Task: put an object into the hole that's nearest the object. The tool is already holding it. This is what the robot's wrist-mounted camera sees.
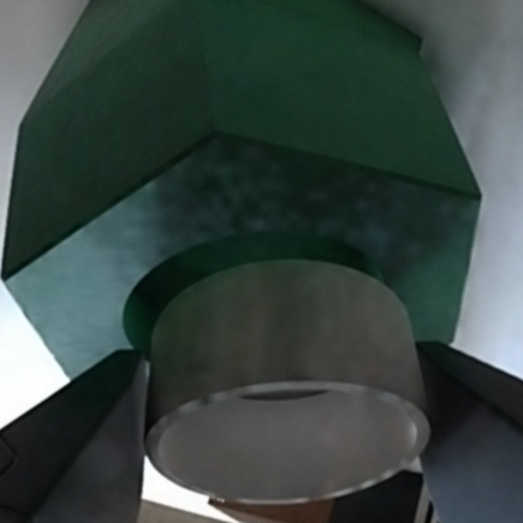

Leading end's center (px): (281, 333)
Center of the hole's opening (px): (255, 317)
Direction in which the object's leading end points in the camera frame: [-0.01, -0.78, 0.62]
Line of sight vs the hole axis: 57 degrees
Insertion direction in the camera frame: [-0.10, -0.79, 0.60]
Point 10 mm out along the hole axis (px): (263, 375)
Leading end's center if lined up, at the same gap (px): (258, 339)
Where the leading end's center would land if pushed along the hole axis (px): (278, 311)
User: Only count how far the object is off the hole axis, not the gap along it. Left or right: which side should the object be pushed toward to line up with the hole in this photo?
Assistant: left
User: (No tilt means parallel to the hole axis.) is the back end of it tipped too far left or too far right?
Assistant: left
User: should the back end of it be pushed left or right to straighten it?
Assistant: right
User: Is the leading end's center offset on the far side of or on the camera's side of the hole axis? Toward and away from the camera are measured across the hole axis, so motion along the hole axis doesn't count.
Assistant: Camera's side
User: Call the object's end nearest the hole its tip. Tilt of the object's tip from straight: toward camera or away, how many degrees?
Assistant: Away, 2°
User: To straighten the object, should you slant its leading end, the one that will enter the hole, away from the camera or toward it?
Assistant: toward
